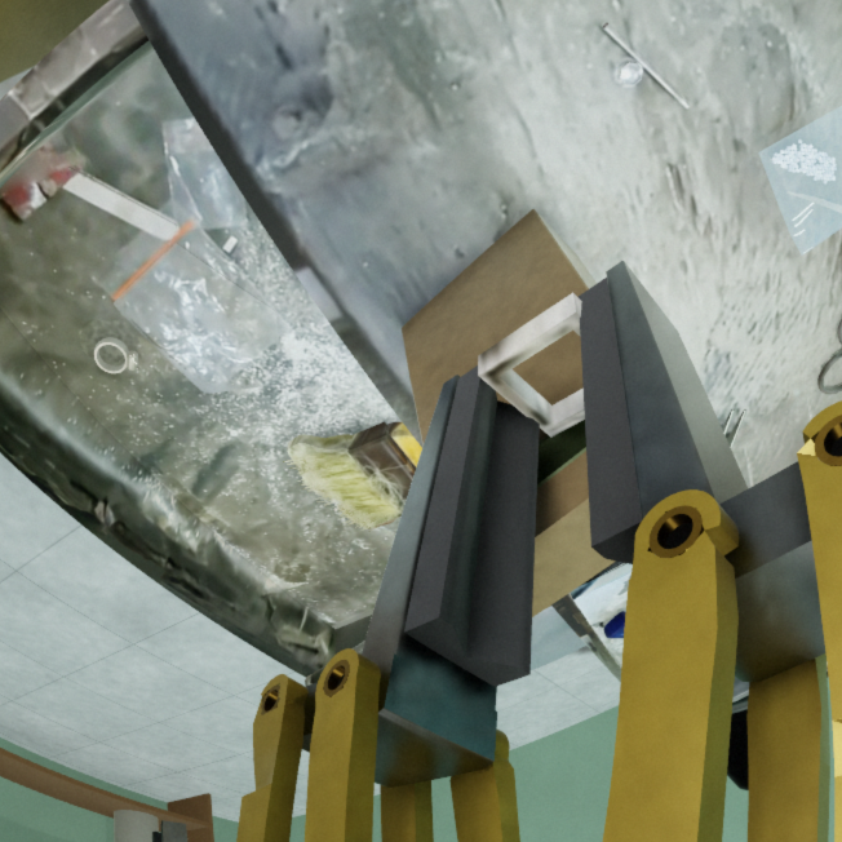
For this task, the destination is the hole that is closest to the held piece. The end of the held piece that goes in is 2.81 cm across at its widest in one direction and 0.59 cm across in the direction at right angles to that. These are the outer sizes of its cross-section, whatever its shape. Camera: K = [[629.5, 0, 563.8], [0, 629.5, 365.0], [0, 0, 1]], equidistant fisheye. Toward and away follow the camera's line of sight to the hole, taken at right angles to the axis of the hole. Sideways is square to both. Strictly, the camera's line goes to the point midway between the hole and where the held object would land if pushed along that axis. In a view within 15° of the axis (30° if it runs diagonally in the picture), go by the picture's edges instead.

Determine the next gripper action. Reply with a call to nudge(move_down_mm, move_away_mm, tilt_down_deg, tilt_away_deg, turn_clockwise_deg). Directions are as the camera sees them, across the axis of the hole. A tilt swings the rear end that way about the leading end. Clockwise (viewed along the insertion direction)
nudge(13.6, 0.7, -1, -1, -15)
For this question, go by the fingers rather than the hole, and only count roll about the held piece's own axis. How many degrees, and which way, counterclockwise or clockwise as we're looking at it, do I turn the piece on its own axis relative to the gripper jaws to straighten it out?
5 degrees counterclockwise
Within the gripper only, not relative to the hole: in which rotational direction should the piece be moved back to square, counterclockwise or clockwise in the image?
Counterclockwise
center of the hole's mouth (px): (560, 447)
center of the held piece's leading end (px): (597, 402)
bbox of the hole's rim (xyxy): [505, 391, 621, 501]
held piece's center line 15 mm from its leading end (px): (558, 369)
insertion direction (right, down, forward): [0.58, 0.51, 0.63]
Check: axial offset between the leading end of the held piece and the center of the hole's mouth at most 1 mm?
yes
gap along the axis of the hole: 0.5 mm
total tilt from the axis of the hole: 1°
